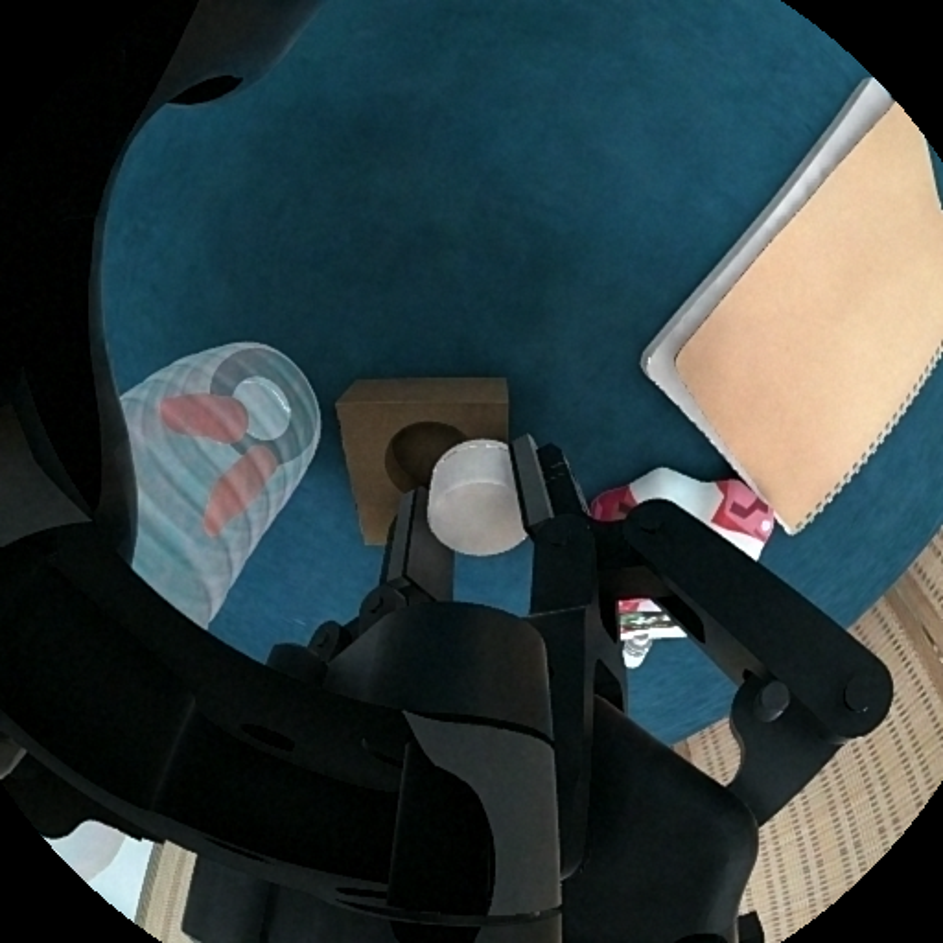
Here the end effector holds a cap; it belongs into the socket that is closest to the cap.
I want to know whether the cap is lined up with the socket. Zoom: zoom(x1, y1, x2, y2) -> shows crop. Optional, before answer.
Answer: zoom(310, 320, 620, 630)
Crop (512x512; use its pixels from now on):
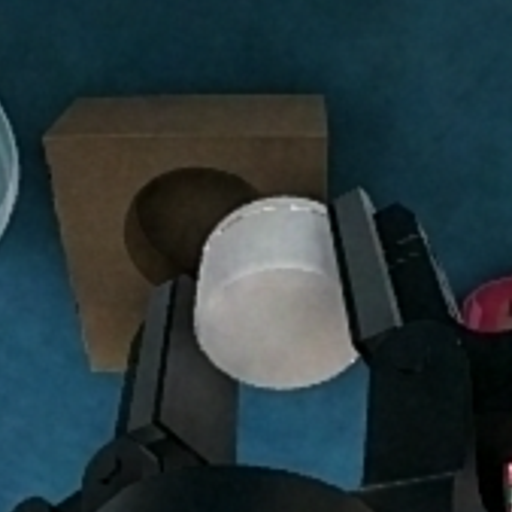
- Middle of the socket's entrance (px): [201, 239]
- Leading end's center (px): [282, 263]
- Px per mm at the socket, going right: 4.7
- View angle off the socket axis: 32.2°
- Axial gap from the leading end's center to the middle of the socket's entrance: 5.7 mm
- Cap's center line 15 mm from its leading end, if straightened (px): [280, 309]
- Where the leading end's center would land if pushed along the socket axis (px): [282, 248]
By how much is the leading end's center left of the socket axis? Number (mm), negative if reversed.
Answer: -17.2
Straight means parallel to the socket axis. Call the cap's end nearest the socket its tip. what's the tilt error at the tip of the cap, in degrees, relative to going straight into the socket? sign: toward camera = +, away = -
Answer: +4.7°
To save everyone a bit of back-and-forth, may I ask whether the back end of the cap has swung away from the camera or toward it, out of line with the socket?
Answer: Away
